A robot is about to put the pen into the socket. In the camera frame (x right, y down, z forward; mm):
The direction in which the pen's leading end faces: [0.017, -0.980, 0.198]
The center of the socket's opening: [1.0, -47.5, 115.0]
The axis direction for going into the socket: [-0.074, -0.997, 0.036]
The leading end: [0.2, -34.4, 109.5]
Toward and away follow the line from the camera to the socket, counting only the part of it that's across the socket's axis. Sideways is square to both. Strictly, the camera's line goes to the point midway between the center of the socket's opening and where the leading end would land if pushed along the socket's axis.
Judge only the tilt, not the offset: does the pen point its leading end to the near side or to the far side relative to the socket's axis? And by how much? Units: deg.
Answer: 10 deg to the far side

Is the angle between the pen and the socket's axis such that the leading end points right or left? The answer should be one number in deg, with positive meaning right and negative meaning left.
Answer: 5

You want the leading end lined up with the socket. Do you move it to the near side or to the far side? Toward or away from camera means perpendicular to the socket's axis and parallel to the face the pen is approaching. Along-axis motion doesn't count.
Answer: far side

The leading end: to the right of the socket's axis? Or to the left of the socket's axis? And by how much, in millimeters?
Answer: 1.7 mm left
